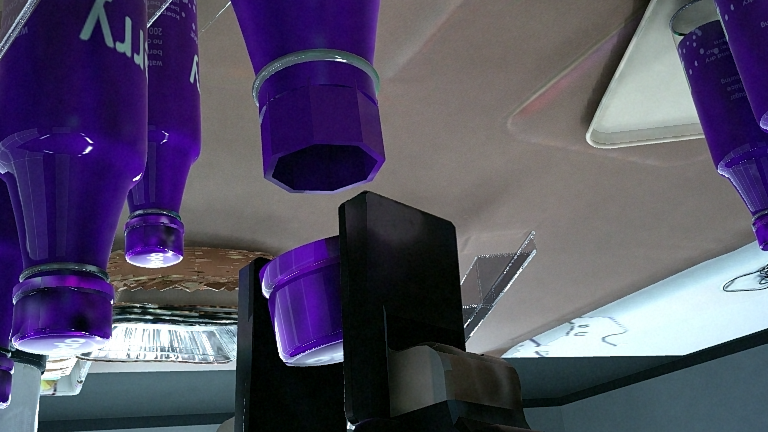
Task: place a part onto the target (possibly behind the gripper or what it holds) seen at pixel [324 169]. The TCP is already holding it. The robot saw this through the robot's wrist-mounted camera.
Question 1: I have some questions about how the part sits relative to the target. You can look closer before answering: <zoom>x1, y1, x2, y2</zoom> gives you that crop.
<zoom>210, 90, 440, 320</zoom>
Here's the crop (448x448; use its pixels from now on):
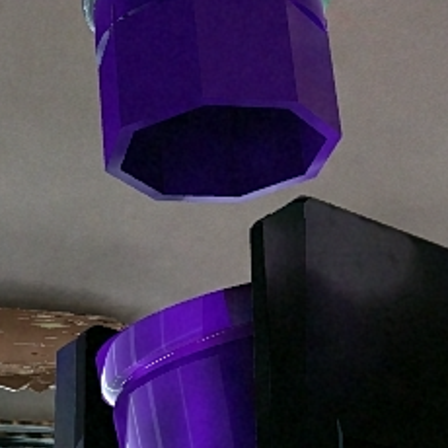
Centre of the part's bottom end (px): (244, 329)
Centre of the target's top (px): (222, 154)
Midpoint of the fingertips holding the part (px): (254, 304)
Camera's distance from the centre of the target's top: 14.7 cm
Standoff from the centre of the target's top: 18.1 mm
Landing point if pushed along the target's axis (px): (227, 163)
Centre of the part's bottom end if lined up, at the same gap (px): (239, 321)
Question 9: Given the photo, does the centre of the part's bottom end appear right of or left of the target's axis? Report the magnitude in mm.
Right, 0.4 mm
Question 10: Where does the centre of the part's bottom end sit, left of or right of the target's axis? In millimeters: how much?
Right, 0.4 mm
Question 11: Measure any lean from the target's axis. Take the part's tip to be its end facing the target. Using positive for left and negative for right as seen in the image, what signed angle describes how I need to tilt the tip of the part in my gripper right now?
-8°
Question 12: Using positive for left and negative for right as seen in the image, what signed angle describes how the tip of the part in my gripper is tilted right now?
8°
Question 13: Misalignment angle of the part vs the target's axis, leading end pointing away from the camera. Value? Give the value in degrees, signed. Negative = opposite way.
-4
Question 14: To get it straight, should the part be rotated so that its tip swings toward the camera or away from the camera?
Away from the camera
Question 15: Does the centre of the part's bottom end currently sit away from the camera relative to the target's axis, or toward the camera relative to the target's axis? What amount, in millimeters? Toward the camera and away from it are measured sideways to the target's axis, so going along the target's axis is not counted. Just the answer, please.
Away, 2.2 mm
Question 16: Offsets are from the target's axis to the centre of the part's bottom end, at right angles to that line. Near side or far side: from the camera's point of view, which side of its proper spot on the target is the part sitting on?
Far side
